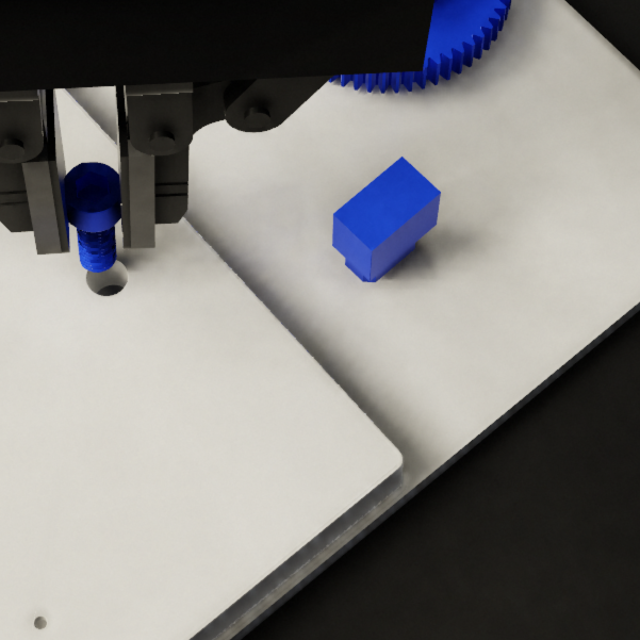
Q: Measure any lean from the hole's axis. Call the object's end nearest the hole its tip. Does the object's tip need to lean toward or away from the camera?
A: It needs to lean away from the camera.
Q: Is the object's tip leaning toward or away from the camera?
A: It's leaning toward the camera.
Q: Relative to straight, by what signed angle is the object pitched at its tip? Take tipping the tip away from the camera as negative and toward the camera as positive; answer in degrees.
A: +4°
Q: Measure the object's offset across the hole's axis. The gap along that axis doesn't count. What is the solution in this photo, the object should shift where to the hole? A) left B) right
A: B
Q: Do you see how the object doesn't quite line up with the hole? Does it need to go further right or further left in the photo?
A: It needs to go further right.
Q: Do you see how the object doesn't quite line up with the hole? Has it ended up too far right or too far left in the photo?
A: It's ended up too far left.
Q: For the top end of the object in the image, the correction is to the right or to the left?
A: left
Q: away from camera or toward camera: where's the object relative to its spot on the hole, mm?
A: away from camera, 3.8 mm
